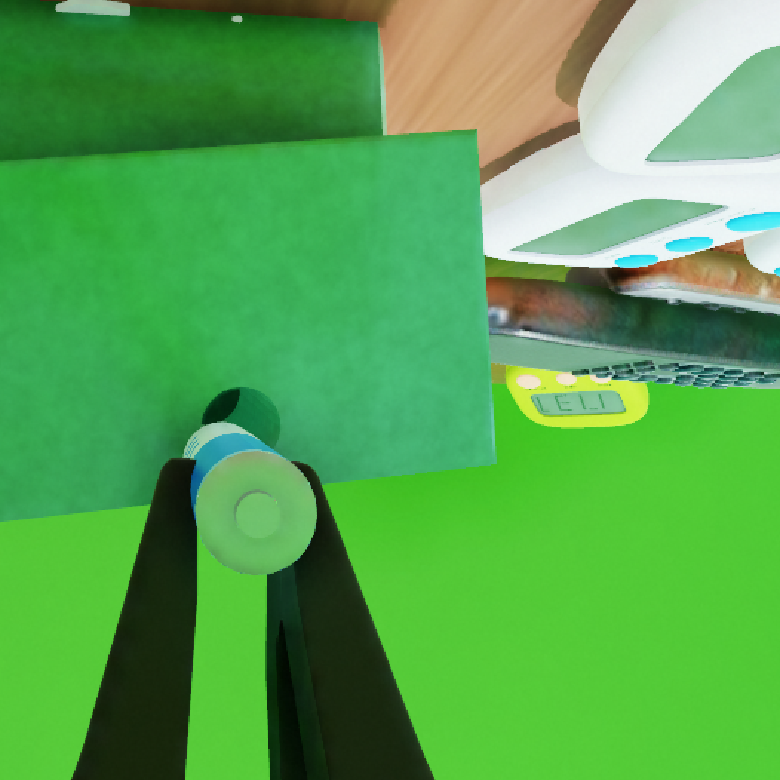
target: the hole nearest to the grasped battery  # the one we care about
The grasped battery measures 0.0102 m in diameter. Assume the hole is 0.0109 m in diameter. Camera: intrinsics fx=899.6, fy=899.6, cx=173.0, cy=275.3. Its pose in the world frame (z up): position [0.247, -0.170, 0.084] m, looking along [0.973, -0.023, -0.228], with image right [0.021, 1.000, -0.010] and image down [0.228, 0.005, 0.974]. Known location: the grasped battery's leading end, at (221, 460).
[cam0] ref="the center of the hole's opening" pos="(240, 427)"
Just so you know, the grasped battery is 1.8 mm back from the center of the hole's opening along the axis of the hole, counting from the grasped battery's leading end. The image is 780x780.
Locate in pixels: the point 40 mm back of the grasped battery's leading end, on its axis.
(251, 506)
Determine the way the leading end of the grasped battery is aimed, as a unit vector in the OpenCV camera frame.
[-0.01, 0.10, 0.99]
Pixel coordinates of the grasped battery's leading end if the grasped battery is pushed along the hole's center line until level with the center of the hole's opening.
(218, 457)
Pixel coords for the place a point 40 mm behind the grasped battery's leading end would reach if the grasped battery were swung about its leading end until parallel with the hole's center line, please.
(303, 574)
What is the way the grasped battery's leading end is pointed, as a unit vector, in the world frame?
[0.99, -0.04, -0.12]
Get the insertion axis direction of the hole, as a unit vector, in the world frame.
[0.95, -0.15, -0.27]
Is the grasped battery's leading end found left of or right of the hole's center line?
Left
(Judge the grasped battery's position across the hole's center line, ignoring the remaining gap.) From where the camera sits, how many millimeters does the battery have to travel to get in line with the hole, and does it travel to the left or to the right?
3.0 mm, to the right
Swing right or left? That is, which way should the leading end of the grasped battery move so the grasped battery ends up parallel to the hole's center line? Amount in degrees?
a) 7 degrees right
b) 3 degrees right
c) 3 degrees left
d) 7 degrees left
d
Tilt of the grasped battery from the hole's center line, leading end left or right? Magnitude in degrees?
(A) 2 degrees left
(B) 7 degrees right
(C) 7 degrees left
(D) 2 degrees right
B
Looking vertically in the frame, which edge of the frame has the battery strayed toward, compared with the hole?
The bottom edge
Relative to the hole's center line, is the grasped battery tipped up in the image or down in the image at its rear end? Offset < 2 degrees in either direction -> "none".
Up
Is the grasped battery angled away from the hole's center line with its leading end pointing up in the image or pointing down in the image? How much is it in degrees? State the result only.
Down, 9 degrees
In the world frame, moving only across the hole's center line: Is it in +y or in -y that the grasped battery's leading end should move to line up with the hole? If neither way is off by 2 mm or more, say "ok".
+y
